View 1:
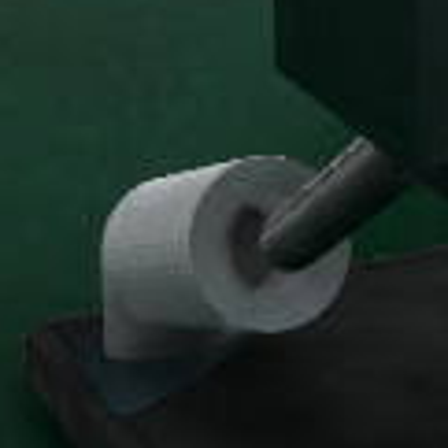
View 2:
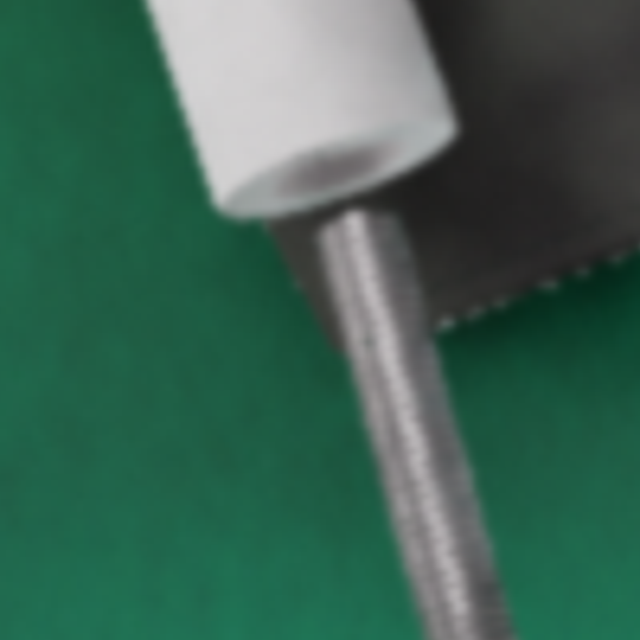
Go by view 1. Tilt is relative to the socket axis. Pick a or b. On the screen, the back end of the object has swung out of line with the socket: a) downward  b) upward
b

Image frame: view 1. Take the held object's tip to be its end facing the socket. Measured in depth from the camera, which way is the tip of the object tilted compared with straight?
Away from the camera

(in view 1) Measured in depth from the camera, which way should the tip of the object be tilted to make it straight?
Toward the camera
